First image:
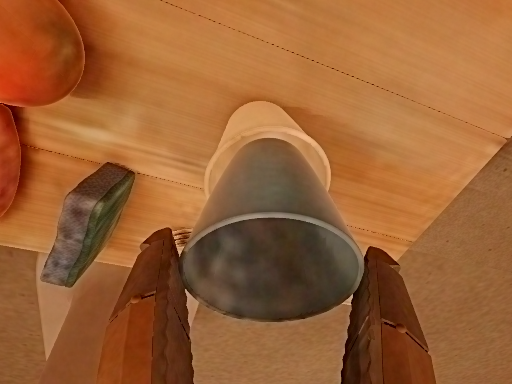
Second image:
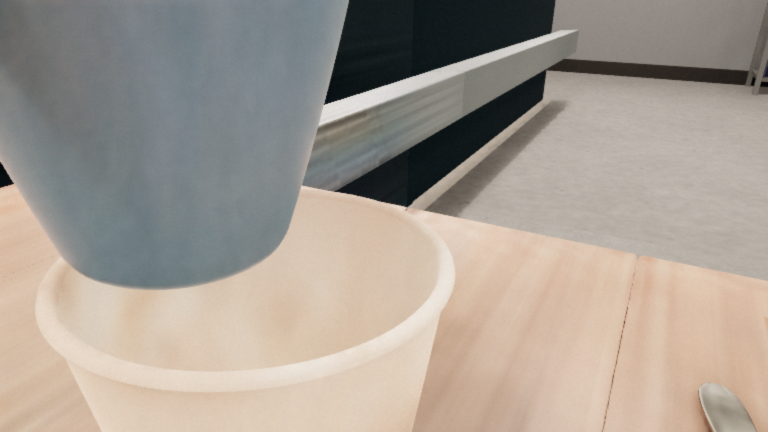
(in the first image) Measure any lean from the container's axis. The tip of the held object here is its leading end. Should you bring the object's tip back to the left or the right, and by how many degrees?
The left, 6°

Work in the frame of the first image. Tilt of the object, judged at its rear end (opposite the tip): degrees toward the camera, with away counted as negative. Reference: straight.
-3°

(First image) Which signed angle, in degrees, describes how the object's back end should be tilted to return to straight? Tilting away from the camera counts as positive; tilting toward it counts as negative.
-3°

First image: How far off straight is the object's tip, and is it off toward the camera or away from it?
3°, toward the camera

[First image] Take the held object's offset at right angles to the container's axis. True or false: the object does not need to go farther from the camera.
False

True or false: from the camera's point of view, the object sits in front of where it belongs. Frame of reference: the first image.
True

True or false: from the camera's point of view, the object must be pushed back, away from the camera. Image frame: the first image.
True
